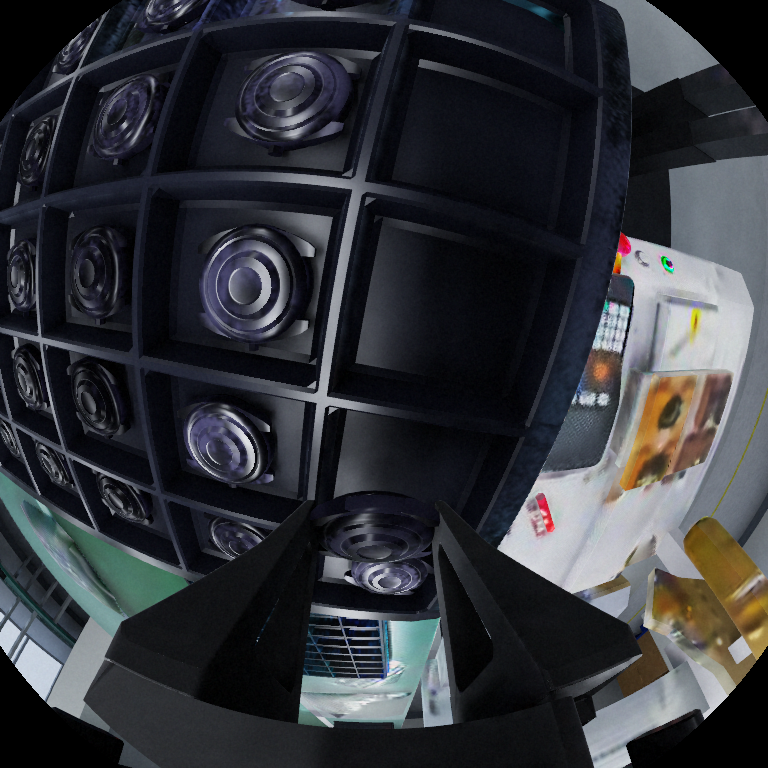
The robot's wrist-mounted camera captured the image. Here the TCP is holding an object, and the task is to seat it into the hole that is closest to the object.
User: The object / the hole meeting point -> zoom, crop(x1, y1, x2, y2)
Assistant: crop(130, 270, 550, 690)
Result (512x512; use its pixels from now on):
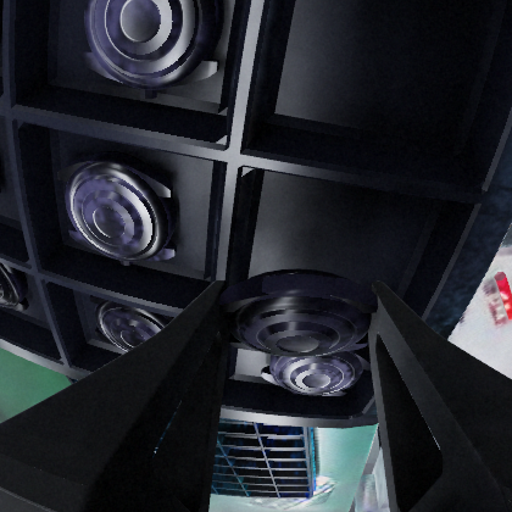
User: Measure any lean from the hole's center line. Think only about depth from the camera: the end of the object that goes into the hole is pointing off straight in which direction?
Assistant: Toward the camera
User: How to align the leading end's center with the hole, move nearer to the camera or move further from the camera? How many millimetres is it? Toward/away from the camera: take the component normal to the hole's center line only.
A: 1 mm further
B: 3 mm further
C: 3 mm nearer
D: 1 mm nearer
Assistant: C
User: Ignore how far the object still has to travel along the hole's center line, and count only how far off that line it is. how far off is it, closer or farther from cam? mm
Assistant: farther, 3 mm
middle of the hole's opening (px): (342,273)
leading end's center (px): (298,304)
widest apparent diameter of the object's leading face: 139 px
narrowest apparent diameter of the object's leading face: 68 px
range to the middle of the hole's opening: 11.9 cm
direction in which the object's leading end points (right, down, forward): [-0.01, -0.59, 0.80]
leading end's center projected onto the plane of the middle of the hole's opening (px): (299,282)
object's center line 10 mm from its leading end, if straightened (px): (298,330)
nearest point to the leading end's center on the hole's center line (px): (344,295)
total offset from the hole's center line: 13 mm
